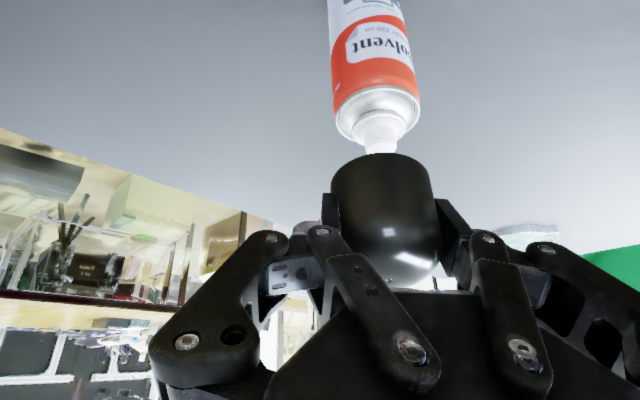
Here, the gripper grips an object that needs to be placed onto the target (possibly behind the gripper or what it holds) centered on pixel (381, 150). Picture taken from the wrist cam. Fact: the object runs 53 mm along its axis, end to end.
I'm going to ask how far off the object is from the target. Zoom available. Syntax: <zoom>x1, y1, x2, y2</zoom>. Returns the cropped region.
<zoom>260, 50, 500, 290</zoom>
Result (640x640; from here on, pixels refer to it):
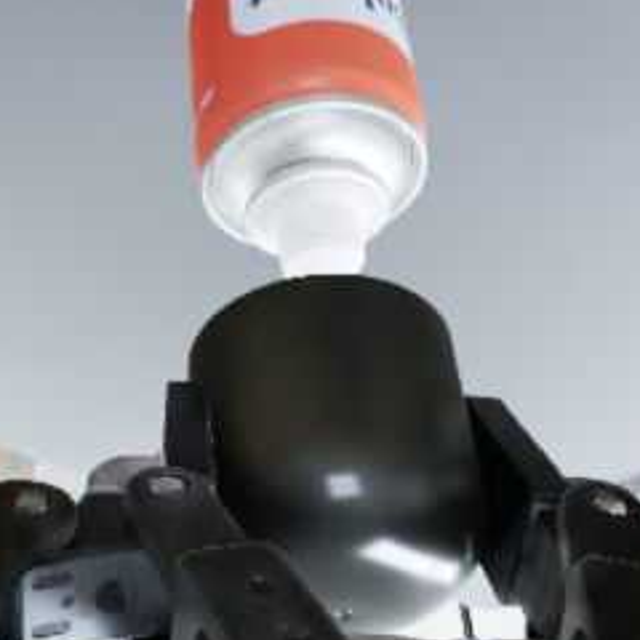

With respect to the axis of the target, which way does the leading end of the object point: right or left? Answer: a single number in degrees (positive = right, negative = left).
+1

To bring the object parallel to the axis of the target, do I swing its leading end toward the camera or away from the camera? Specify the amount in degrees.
Toward, 12°

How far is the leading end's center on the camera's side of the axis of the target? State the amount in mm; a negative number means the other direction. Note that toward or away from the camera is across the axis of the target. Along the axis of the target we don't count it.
+3.1

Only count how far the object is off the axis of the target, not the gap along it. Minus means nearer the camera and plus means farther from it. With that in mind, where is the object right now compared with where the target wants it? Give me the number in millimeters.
-3.1 mm

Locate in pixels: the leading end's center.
[317, 366]

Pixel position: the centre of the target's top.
[323, 267]

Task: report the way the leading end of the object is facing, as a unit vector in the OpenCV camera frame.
[0.03, -0.79, 0.61]

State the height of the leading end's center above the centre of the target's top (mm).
25.3 mm

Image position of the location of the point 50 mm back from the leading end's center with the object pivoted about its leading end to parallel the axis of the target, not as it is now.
[347, 617]

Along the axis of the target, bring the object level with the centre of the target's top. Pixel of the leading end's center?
[305, 262]
